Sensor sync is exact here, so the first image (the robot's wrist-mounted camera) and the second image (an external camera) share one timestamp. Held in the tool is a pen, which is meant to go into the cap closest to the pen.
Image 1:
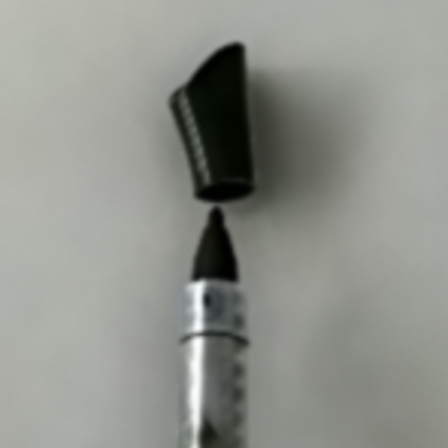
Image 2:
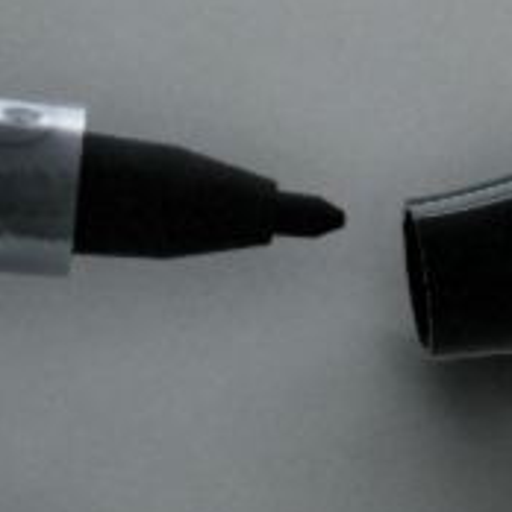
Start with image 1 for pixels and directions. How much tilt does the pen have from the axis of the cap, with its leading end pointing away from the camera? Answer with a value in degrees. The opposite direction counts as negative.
13
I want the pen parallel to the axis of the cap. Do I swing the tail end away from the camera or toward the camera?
away
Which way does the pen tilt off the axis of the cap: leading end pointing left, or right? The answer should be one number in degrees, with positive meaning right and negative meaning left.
6
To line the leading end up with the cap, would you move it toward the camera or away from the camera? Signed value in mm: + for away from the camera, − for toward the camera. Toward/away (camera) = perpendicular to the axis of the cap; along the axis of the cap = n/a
7
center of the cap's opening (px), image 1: x=225, y=191
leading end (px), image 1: x=215, y=206
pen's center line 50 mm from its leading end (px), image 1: x=212, y=405
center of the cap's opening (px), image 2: x=416, y=279
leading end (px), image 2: x=346, y=219
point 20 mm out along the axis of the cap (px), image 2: x=206, y=307
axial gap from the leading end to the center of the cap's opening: 6 mm
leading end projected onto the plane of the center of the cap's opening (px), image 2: x=412, y=211
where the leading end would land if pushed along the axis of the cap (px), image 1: x=212, y=182
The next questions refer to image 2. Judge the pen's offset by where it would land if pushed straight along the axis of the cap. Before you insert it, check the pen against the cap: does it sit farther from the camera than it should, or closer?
Closer
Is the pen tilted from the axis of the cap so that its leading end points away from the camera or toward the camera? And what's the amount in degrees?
away, 7°
